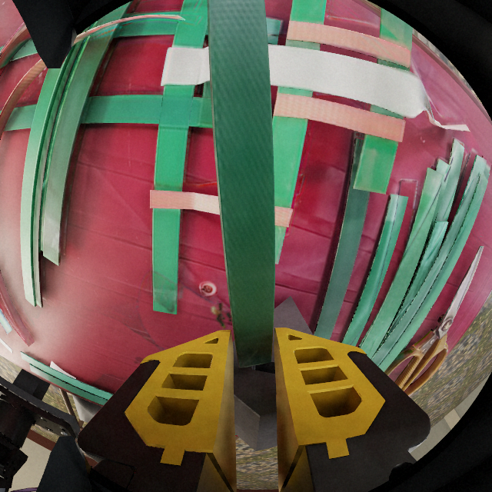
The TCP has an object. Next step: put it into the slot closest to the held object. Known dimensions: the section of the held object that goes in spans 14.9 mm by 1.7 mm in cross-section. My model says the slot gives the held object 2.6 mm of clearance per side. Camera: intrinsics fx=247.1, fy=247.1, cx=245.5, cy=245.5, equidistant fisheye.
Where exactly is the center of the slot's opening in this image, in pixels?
[273, 367]
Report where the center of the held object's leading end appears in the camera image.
[255, 364]
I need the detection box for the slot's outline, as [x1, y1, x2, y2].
[251, 359, 295, 376]
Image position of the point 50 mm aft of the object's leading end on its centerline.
[246, 269]
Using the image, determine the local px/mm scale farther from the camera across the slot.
1.6
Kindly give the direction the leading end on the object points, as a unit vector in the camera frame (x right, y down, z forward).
[0.07, 0.88, 0.47]
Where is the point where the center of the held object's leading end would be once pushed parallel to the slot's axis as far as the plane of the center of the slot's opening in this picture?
[254, 374]
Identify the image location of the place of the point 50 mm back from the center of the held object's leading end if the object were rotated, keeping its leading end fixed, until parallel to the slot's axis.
[258, 261]
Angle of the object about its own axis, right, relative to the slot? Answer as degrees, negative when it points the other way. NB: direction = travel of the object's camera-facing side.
22
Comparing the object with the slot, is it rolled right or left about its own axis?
Right
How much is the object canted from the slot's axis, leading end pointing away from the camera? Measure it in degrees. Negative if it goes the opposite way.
5
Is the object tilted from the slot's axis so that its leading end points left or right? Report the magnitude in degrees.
Right, 4°
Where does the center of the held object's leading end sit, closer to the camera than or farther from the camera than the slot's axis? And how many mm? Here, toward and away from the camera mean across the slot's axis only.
Closer, 4.7 mm
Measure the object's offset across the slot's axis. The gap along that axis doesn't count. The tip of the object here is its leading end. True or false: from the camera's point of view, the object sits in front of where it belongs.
True
